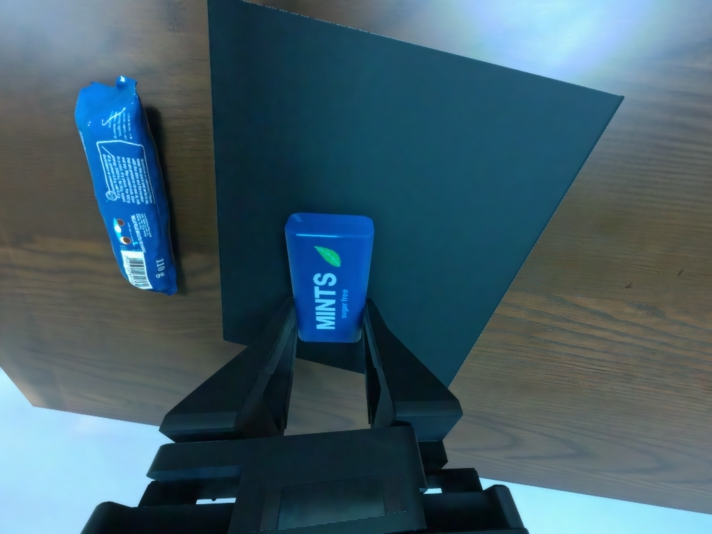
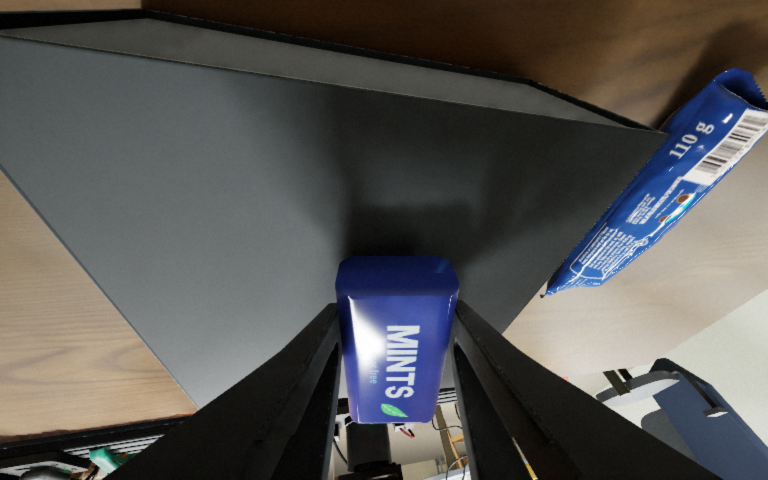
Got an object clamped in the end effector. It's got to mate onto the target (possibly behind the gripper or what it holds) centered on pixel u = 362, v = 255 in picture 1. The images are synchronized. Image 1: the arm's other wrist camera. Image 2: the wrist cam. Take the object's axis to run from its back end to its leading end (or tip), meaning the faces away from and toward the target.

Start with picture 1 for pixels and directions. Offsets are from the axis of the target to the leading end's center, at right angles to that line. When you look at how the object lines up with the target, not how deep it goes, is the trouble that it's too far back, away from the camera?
Yes
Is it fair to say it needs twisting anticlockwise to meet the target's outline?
No
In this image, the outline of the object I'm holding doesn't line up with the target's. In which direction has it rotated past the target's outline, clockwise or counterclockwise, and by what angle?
Counterclockwise, 8°.
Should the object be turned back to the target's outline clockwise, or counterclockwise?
clockwise
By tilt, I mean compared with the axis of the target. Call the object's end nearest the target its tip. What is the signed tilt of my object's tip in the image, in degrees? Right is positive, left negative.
-10°
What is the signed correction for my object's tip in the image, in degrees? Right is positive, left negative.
10°
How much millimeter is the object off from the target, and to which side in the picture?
14.5 mm to the left
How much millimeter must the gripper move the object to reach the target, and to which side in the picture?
14.5 mm to the right
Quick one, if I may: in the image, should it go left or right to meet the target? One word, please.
right
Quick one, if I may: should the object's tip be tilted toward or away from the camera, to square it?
Away
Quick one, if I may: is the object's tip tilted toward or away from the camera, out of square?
Toward
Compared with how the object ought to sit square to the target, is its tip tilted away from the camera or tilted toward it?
Toward it
